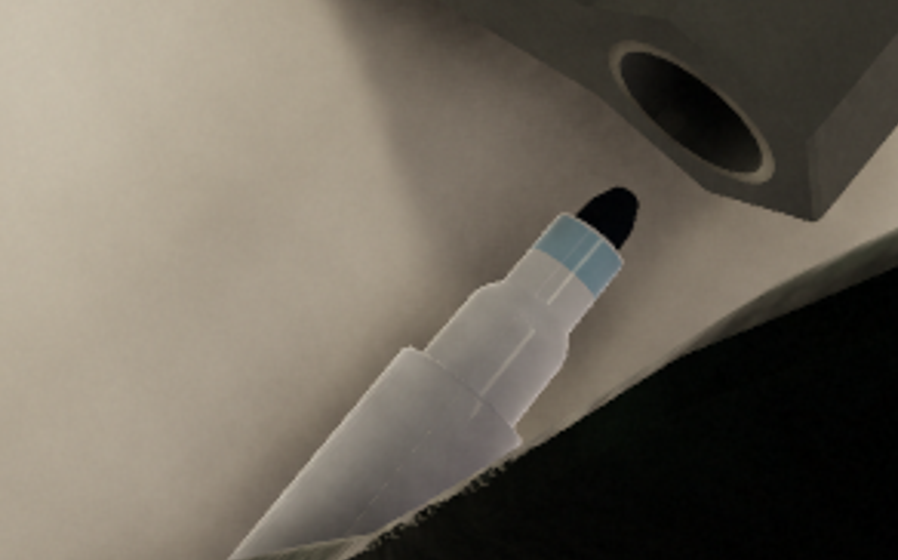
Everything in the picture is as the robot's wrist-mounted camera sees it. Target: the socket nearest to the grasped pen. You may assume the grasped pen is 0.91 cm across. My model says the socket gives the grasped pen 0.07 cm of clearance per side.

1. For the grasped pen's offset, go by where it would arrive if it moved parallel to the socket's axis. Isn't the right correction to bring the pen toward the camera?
Yes
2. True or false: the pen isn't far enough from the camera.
False
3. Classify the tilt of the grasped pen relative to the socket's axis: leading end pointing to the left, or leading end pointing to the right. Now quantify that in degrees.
0°
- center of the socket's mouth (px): (689, 113)
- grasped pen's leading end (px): (630, 192)
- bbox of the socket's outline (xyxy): [619, 51, 762, 173]
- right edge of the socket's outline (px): (758, 170)
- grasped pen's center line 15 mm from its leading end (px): (475, 379)
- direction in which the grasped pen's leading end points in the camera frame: [0.64, -0.76, 0.10]
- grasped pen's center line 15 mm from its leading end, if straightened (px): (474, 378)
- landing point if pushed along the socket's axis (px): (684, 128)
